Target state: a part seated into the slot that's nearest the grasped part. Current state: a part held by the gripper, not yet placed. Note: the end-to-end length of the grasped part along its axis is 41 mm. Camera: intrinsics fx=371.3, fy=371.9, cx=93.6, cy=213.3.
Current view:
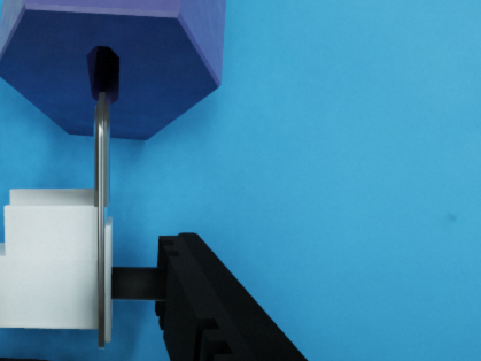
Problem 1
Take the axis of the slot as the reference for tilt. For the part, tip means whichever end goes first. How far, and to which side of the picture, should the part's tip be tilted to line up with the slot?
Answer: 6° to the right

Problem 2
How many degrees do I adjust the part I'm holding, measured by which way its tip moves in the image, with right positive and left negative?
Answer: 6°

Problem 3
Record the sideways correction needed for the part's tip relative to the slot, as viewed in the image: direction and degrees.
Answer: Right, 6°

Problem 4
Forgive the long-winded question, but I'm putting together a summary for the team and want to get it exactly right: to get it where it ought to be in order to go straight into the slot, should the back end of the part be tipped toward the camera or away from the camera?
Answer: Toward

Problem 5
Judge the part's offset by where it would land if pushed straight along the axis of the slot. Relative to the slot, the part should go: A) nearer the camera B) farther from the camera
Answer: B
